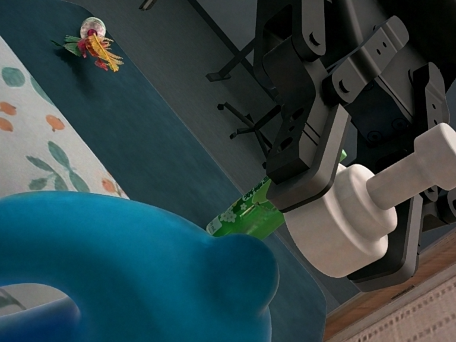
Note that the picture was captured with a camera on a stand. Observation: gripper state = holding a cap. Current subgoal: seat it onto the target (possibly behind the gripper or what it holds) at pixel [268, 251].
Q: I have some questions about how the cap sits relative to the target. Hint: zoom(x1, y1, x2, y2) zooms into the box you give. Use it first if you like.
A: zoom(220, 142, 420, 342)
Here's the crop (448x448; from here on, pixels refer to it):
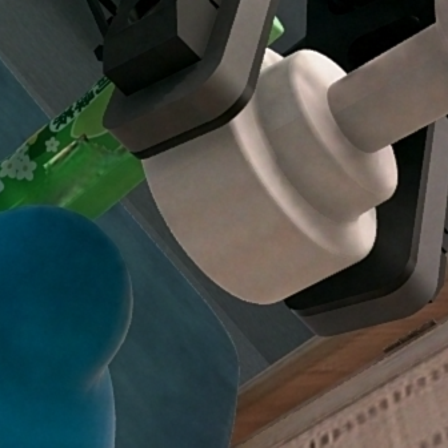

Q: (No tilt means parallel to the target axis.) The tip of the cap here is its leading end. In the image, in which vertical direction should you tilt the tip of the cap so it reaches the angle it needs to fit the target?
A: Down

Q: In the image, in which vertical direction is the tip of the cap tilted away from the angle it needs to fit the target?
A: Up

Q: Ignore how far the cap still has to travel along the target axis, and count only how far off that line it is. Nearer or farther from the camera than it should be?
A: farther

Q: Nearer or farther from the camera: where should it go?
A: nearer

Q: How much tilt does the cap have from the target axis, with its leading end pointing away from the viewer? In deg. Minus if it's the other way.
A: 13

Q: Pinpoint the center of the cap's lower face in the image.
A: (216,194)

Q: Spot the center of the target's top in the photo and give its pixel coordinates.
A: (107,246)

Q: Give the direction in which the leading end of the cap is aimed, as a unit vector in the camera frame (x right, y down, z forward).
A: [-0.68, 0.50, 0.54]

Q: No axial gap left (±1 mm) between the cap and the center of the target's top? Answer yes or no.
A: No

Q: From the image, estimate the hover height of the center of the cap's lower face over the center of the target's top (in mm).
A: 18.6 mm

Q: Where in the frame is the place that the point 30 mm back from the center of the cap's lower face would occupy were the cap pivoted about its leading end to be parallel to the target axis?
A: (378,74)

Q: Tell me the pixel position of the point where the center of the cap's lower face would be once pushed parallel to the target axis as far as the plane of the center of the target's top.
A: (124,262)

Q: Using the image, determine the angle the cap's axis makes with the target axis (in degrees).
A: 14°
